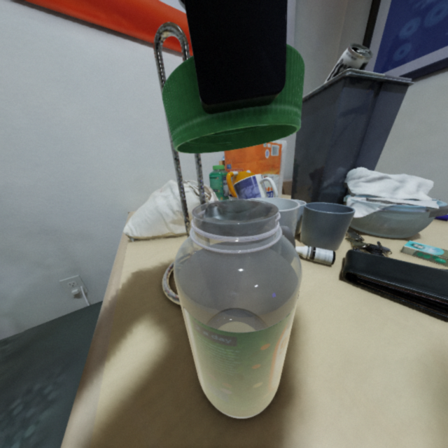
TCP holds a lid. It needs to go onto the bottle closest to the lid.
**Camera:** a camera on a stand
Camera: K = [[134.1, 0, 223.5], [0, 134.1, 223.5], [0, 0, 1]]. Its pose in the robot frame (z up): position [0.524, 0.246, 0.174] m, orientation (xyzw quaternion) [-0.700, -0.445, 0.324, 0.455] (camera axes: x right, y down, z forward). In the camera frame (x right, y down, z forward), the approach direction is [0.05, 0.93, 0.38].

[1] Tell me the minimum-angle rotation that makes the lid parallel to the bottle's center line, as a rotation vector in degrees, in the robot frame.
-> [-5, 1, 0]
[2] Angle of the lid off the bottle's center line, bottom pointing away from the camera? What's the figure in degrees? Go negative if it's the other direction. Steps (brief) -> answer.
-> Bottom at (234, 143)
10 mm back along its center line: (231, 119)
If it were straight, that would be at (233, 119)
The difference has a component of 0.1 px closer to the camera
At about 0.72 px/mm, that's 0.1 / 0.72 = 0.1 mm
Its back end leans asin(0.1 / 10) = 1° that way, so its bottom points farther from the camera
So: 1
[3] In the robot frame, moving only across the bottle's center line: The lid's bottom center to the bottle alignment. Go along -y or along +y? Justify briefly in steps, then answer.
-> Move right ≈ -0.7 mm, along [0.46, 0.89, 0.00]
Move farther from the camera ≈ -2.4 mm, along [-0.89, 0.46, 0.00]
y: -0.7 × 0.89 + -2.4 × 0.46 = -1.7 mm
So: -y
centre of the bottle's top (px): (234, 207)
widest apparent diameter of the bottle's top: 87 px
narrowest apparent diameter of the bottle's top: 24 px
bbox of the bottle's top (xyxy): [191, 198, 278, 223]
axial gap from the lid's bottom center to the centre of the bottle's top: 32.9 mm
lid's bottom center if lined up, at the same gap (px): (232, 142)
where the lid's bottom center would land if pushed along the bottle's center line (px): (235, 206)
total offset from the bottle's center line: 2.5 mm
